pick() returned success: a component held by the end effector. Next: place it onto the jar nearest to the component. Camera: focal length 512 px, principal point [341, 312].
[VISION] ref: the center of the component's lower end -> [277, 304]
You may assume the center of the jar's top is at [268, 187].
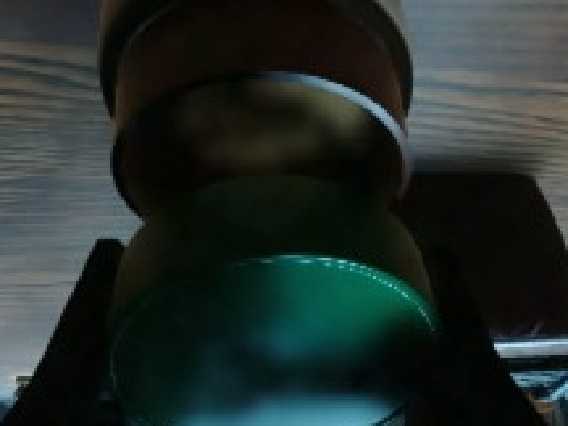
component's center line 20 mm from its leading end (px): [281, 376]
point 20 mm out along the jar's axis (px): [273, 275]
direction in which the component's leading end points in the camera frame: [-0.12, -0.74, 0.66]
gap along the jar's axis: 18 mm
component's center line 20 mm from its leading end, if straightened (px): [282, 390]
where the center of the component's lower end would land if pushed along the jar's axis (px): [273, 234]
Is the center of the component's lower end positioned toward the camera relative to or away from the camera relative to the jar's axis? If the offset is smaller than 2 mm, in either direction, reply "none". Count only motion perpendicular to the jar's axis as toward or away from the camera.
away
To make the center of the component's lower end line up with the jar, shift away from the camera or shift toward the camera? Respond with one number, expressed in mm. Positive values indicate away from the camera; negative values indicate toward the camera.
-19
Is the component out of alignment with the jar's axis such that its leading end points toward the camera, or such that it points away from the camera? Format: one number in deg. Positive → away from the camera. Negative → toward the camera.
20
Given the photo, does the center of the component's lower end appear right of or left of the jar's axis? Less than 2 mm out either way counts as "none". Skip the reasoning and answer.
none
